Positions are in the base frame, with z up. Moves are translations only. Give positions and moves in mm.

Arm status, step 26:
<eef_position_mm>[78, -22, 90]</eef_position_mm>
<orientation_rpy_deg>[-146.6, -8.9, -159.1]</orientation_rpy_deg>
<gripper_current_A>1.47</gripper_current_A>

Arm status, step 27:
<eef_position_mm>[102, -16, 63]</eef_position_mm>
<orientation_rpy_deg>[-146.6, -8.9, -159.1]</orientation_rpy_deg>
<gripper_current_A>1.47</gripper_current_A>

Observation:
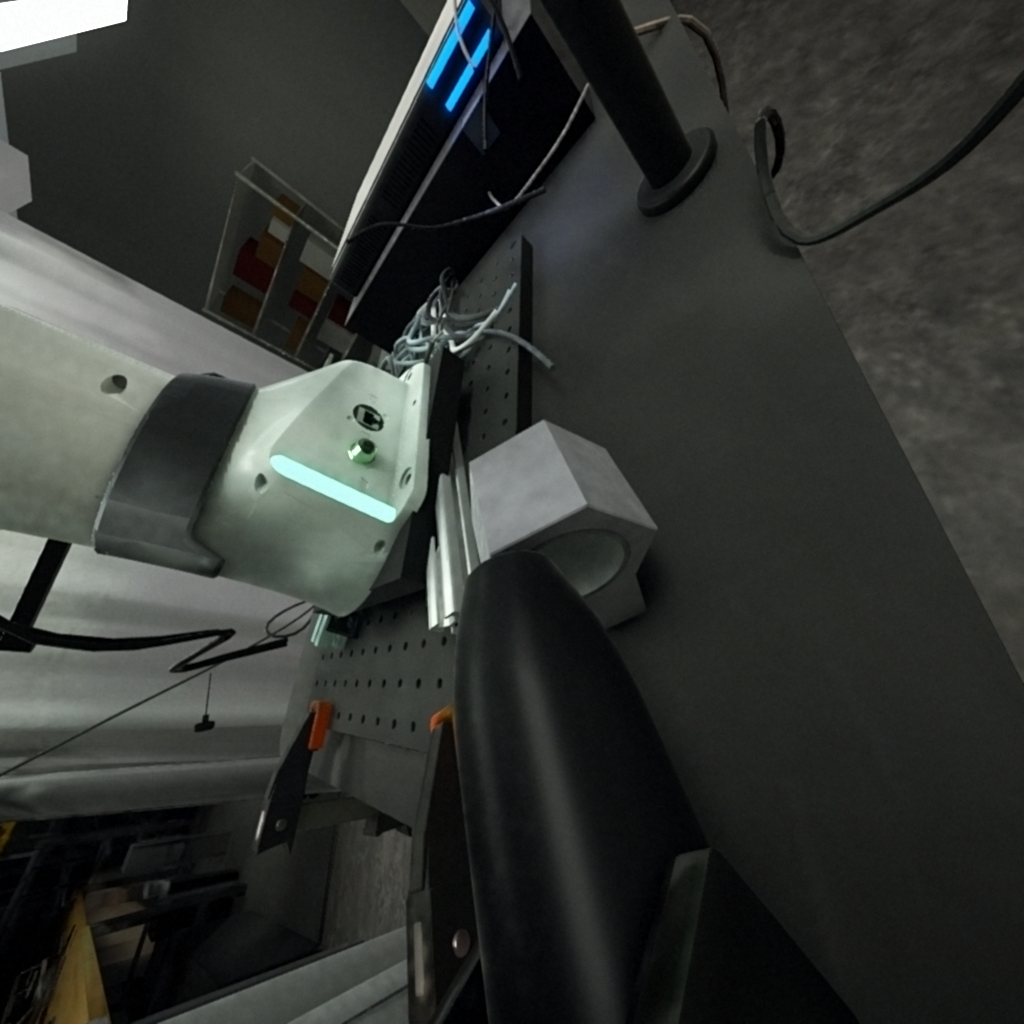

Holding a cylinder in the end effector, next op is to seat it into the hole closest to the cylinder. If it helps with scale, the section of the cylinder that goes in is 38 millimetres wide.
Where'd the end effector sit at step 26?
[78, -22, 90]
